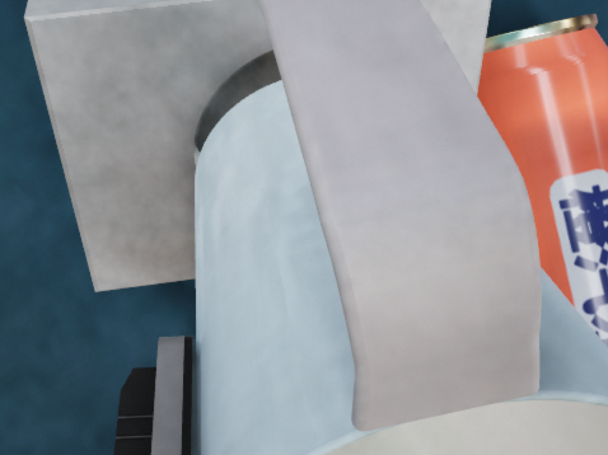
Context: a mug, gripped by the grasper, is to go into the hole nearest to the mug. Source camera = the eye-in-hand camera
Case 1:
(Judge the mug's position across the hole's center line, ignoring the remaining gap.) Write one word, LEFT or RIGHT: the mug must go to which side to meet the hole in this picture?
RIGHT
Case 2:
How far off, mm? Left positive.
2.9 mm
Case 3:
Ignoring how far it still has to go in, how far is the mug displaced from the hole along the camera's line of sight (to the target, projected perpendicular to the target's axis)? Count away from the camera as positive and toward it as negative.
+0.7 mm
